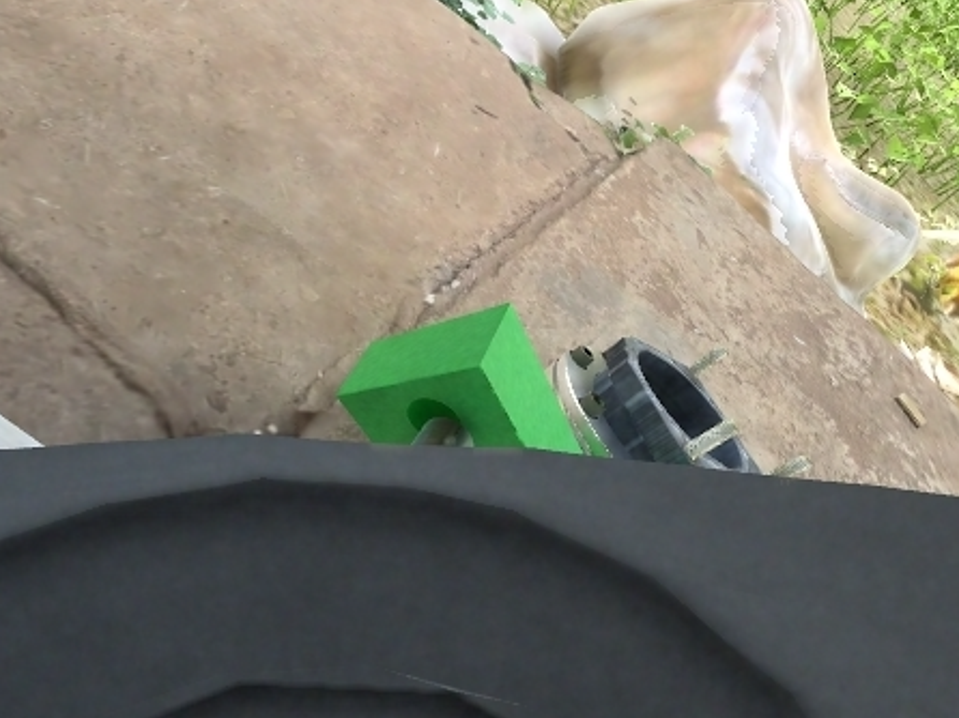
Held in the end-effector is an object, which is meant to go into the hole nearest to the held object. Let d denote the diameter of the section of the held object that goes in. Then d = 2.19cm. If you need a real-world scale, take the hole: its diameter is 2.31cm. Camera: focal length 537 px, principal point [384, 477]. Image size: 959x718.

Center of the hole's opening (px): [433, 420]
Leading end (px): [448, 439]
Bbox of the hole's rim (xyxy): [406, 398, 461, 441]
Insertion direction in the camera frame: [0.41, -0.75, 0.51]
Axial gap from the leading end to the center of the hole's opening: 3.0 mm
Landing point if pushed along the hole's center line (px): [450, 433]

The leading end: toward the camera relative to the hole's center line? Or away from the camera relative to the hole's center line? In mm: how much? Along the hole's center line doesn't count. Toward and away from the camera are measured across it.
Away, 2.7 mm

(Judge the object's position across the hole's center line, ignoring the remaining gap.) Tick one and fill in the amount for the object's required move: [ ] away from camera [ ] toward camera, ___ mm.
Toward camera, 2.7 mm

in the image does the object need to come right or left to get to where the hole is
left

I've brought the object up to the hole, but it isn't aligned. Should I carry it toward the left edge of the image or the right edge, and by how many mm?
The left edge, 8.3 mm
